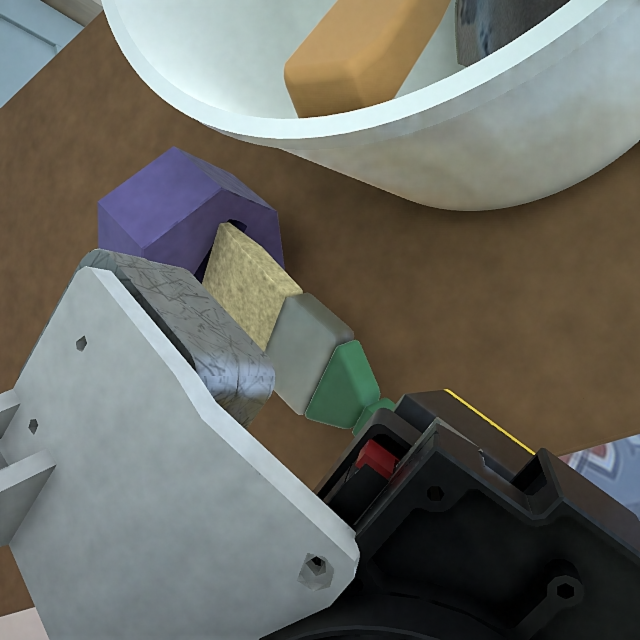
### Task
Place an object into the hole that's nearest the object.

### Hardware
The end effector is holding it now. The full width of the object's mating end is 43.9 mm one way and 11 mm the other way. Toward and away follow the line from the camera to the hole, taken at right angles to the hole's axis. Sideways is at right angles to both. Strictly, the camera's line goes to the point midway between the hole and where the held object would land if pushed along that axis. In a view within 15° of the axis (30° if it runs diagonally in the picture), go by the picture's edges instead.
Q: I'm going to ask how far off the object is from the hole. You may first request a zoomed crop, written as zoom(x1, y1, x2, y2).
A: zoom(110, 150, 450, 490)
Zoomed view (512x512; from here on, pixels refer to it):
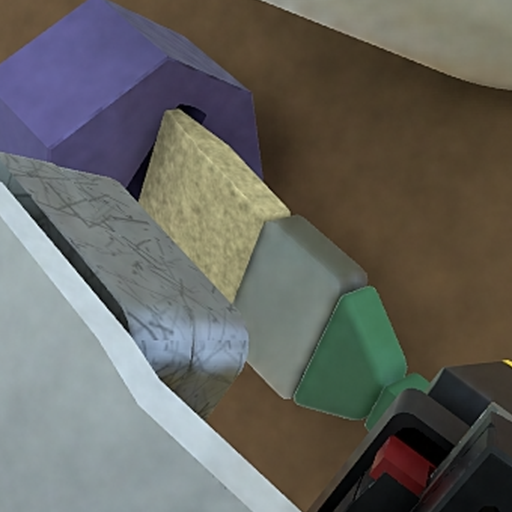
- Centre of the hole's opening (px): (152, 175)
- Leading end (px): (152, 175)
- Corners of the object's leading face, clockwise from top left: (164, 108), (180, 106), (141, 235), (126, 238)
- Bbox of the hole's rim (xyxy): [95, 101, 208, 241]
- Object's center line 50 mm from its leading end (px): (266, 283)
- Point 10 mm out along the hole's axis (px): (172, 195)
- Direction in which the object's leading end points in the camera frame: [-0.67, -0.59, 0.45]
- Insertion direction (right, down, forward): [-0.66, -0.61, 0.45]

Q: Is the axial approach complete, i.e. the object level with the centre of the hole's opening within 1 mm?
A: Yes
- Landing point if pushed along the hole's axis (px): (151, 174)
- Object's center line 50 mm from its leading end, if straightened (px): (264, 285)

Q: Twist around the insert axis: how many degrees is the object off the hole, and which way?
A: 20.2°, counterclockwise

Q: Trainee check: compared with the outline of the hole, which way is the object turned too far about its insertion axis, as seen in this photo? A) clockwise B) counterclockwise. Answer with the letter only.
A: B

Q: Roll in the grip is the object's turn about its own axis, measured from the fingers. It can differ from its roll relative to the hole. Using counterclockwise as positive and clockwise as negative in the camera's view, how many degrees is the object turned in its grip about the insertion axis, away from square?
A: +18.8°

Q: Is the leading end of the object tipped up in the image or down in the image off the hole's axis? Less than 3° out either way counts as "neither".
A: neither
